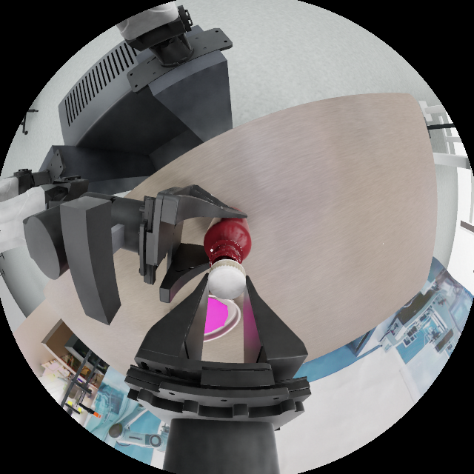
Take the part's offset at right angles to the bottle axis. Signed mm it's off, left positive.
-3 mm
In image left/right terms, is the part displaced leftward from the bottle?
No
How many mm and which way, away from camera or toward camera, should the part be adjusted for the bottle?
4 mm toward the camera.
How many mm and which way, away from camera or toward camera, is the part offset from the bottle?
4 mm away from the camera.
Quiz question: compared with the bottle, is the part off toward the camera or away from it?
Away from it
